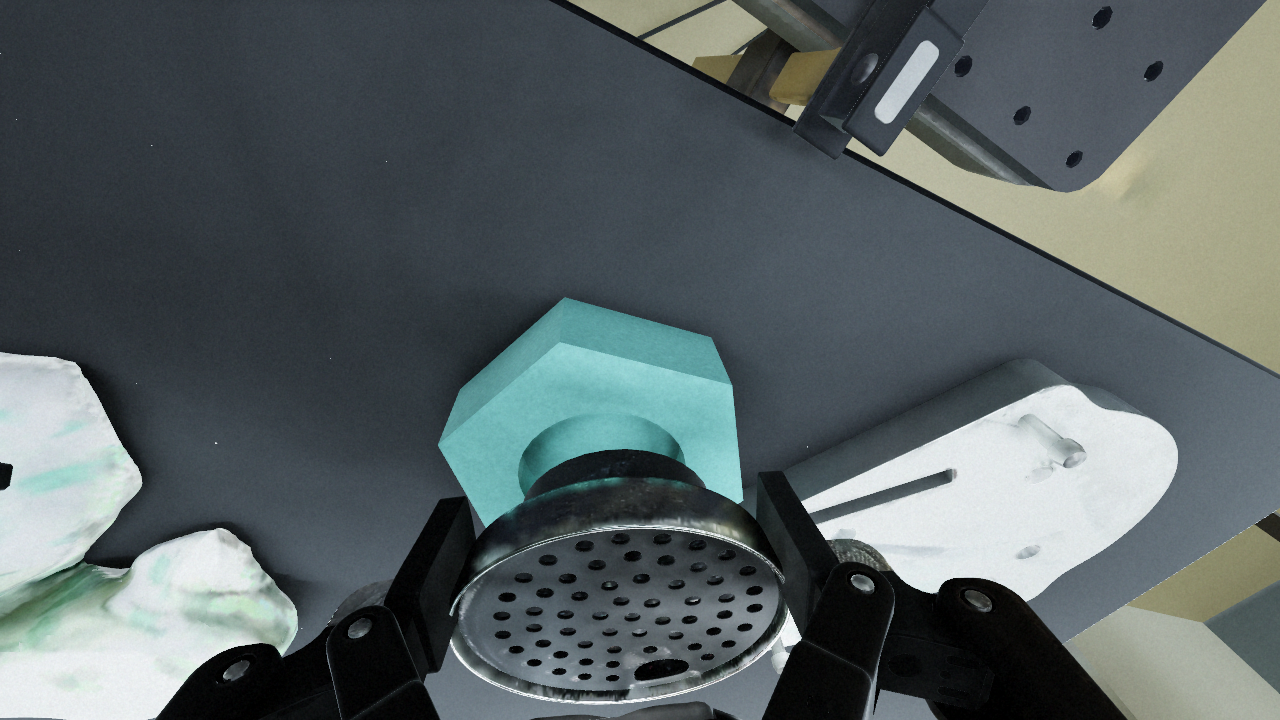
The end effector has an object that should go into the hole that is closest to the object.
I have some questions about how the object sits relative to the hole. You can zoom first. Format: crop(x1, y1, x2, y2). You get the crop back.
crop(370, 250, 820, 700)
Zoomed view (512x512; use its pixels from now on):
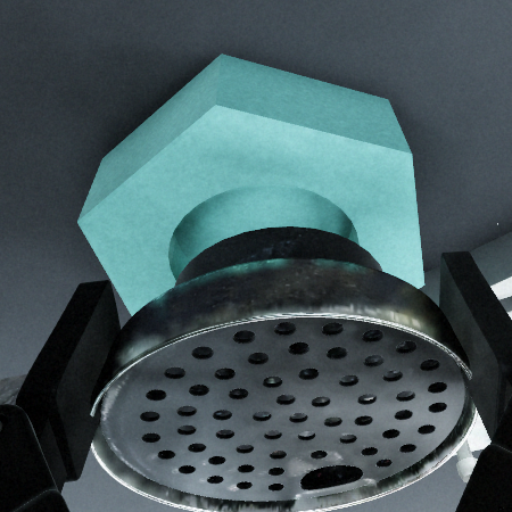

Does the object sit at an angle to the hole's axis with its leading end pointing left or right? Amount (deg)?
0 degrees

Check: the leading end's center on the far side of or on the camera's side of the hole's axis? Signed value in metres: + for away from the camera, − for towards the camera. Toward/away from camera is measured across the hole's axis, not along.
-0.0146

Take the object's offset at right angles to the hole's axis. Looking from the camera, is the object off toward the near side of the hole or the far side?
Near side

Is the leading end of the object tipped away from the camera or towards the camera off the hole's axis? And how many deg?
1 degree towards

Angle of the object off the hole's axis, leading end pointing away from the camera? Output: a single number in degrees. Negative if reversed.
-1
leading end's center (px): (281, 302)
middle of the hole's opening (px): (265, 257)
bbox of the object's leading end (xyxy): [171, 226, 387, 364]
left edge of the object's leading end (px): (171, 310)
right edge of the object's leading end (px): (387, 295)
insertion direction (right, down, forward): [-0.09, -0.54, 0.84]
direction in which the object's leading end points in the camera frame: [-0.09, -0.56, 0.83]
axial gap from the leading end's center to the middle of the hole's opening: 0.0317 m
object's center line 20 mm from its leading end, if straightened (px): (284, 365)
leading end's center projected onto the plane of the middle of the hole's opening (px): (277, 226)
